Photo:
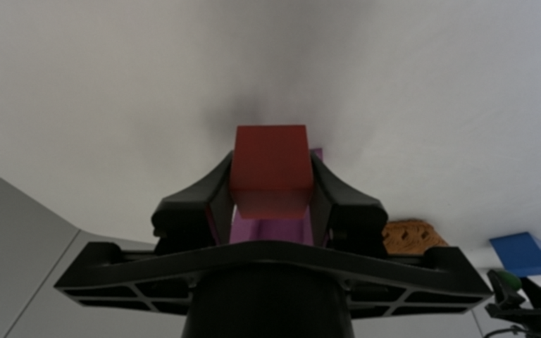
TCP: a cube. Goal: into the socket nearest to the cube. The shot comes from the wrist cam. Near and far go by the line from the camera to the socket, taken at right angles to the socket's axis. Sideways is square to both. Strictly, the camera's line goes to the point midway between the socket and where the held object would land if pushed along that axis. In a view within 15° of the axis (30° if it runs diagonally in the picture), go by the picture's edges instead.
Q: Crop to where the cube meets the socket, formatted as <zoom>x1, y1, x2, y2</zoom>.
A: <zoom>170, 120, 330, 280</zoom>
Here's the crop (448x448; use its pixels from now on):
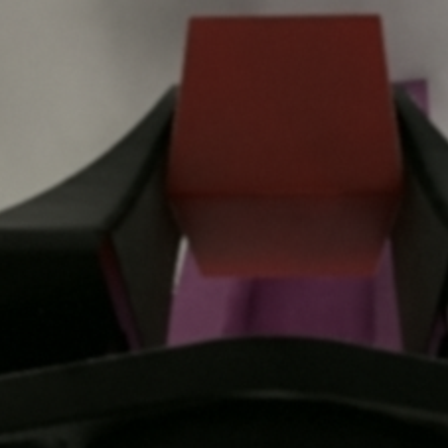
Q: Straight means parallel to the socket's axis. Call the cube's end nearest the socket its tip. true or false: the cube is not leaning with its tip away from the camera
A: false
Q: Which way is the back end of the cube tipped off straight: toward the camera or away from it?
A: The back end is tipped toward the camera.
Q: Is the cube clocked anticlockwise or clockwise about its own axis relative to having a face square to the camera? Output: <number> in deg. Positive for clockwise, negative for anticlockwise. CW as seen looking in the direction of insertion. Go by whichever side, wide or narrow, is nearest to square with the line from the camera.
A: 1.4
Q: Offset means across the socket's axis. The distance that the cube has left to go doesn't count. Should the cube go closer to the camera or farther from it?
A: Closer
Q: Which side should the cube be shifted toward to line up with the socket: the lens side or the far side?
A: the lens side
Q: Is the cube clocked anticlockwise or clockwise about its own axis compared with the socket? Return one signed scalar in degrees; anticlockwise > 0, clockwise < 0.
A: 5.5
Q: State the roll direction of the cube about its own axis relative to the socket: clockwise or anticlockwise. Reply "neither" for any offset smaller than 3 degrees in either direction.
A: anticlockwise
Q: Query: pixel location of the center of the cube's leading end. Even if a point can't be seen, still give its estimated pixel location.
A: (287, 196)
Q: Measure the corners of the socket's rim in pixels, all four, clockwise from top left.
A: (243, 207), (375, 201), (374, 348), (219, 344)
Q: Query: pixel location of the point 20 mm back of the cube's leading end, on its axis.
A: (286, 160)
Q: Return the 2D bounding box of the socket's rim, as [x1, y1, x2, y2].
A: [219, 201, 375, 348]
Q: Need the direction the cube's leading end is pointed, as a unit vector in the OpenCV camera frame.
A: [0.02, 0.55, 0.84]
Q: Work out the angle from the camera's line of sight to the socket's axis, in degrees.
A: 29.5
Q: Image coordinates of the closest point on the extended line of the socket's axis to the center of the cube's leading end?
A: (274, 215)
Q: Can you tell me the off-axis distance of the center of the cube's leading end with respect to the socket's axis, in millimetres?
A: 6.9
